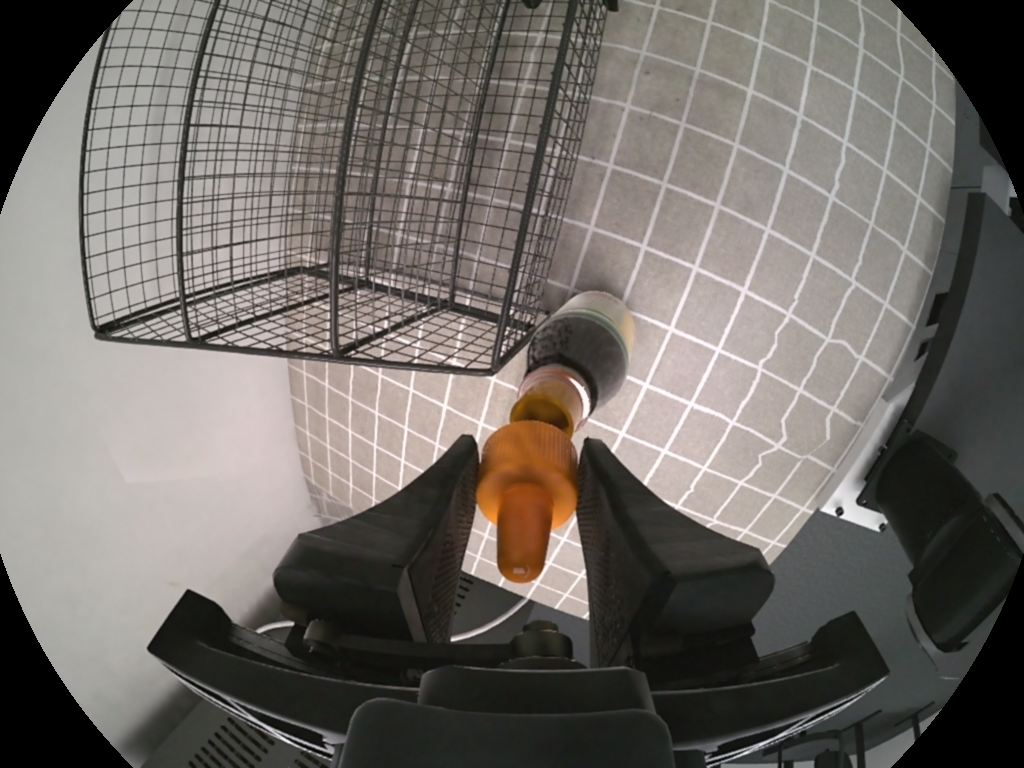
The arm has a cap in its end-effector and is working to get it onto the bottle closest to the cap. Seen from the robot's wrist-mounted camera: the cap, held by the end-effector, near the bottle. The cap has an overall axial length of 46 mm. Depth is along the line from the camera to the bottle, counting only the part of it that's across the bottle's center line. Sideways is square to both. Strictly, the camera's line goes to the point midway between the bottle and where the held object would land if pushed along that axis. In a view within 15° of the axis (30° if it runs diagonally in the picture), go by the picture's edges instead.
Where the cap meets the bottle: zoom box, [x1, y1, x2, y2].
[350, 330, 640, 620]
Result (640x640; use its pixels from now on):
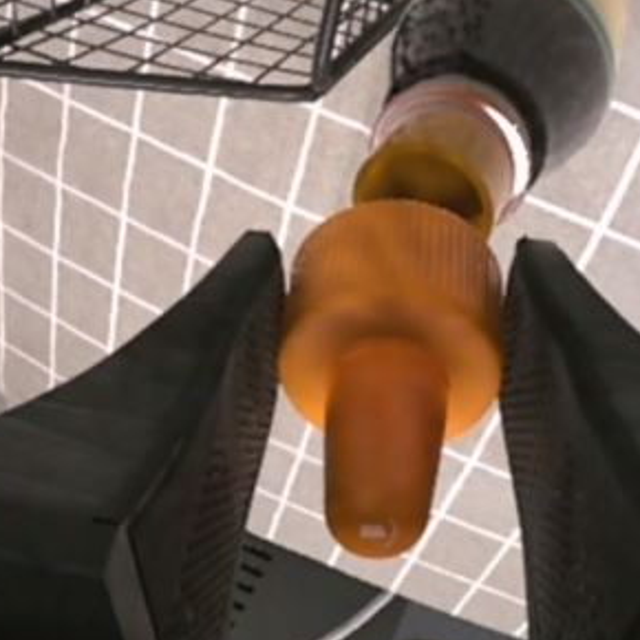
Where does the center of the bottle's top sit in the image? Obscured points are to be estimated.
(421, 209)
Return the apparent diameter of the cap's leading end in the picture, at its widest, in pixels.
213 px
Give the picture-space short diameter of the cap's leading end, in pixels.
168 px
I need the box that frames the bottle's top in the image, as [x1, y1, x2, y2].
[351, 141, 493, 271]
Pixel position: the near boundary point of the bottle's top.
(452, 151)
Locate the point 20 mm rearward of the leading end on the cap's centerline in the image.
(387, 382)
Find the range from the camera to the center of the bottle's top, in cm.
13.9 cm
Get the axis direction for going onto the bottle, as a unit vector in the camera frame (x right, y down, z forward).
[0.34, -0.38, 0.86]
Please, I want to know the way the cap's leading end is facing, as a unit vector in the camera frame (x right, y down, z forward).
[0.09, -0.44, 0.90]
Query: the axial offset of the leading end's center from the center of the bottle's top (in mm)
21 mm
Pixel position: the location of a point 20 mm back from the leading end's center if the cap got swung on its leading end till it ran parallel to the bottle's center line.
(348, 372)
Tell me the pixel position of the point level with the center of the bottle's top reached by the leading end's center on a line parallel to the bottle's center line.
(433, 221)
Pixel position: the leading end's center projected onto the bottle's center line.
(381, 275)
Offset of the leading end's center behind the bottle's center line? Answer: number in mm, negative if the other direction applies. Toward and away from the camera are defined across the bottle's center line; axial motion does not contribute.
+1
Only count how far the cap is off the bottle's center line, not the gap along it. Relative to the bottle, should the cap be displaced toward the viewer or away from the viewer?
Toward the viewer
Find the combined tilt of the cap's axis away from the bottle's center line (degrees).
14.8°
